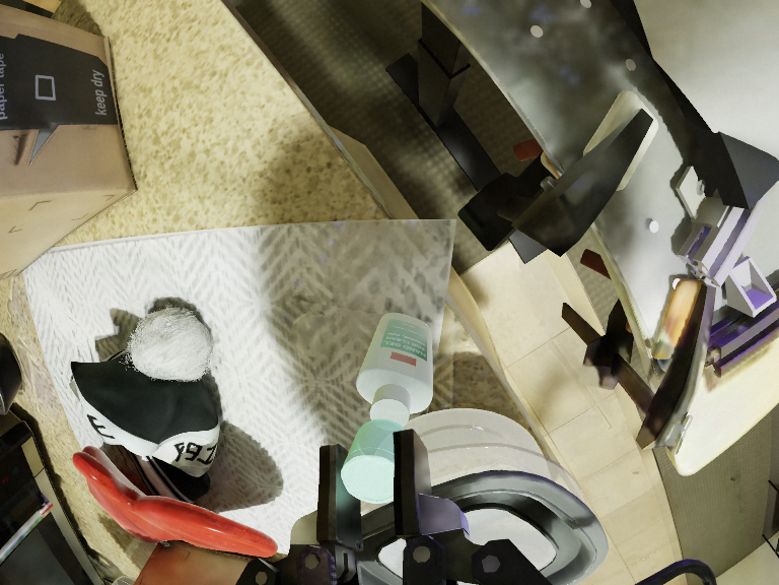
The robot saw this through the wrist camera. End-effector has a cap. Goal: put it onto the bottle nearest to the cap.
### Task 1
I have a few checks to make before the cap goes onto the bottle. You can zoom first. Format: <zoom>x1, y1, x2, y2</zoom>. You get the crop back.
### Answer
<zoom>320, 370, 470, 520</zoom>
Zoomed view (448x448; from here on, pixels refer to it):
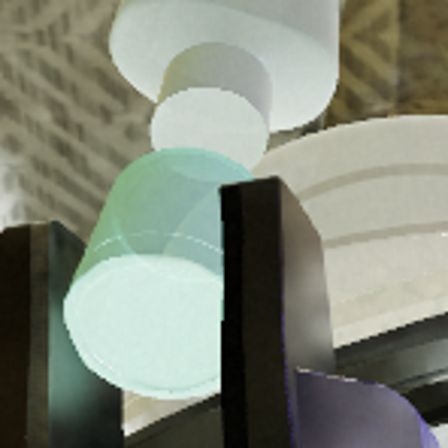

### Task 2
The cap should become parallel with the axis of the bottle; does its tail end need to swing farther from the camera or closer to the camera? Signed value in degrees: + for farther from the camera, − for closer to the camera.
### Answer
6

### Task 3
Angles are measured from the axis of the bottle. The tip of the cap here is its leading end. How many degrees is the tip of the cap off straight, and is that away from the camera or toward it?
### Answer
6°, away from the camera

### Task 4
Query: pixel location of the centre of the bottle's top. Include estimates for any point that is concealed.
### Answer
(208, 135)

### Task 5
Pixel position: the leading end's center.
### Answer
(190, 216)

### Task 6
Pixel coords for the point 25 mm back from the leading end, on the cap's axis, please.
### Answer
(158, 328)

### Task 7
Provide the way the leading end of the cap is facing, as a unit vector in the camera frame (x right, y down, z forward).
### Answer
[0.13, -0.18, 0.98]

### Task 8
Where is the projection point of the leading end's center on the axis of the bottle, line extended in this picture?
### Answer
(194, 217)

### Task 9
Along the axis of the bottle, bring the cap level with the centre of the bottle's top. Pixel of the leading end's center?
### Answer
(205, 135)

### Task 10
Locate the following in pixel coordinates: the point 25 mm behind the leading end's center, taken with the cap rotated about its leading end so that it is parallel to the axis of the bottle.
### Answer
(165, 346)
